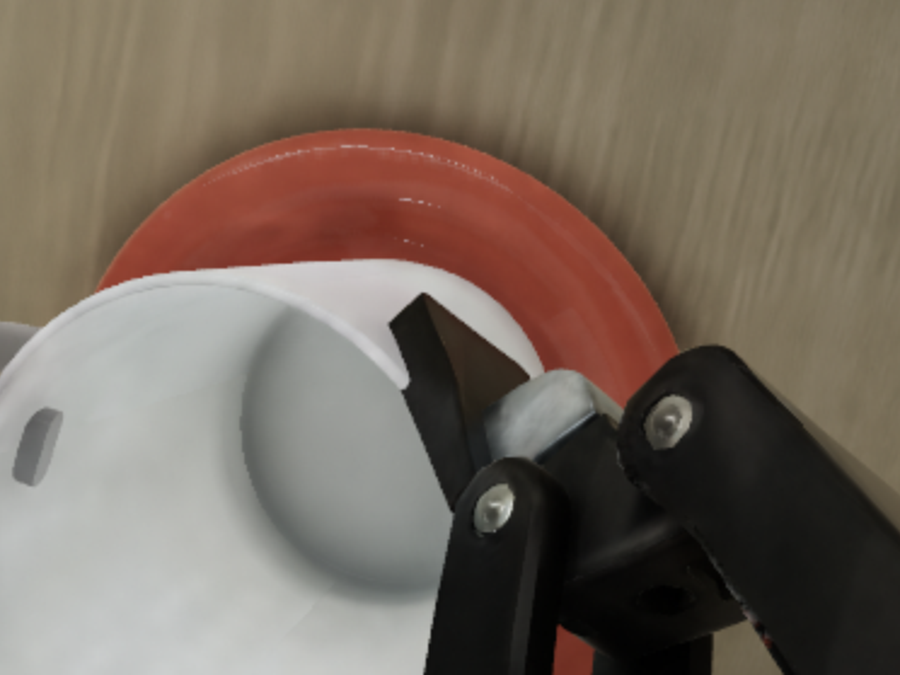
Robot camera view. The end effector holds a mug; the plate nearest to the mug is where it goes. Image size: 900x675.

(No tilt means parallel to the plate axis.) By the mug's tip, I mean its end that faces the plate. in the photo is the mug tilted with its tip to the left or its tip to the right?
right

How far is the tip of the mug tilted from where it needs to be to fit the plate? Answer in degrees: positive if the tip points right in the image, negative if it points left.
+4°

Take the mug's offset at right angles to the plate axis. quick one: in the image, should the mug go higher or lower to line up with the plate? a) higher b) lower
b

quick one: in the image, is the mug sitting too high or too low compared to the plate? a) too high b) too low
a

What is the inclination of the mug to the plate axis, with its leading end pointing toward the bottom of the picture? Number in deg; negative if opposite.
+2

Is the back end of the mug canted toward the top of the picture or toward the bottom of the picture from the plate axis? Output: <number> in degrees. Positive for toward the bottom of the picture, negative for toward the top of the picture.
-2
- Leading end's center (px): (395, 423)
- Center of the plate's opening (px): (355, 466)
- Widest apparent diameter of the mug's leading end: 326 px
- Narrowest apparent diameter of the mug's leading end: 301 px
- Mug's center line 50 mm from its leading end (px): (303, 494)
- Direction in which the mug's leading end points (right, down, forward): [0.27, -0.03, 0.96]
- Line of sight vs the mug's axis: 21°
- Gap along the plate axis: 5.3 mm
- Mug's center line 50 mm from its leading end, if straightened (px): (325, 507)
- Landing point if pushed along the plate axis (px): (401, 416)
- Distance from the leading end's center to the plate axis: 14.6 mm
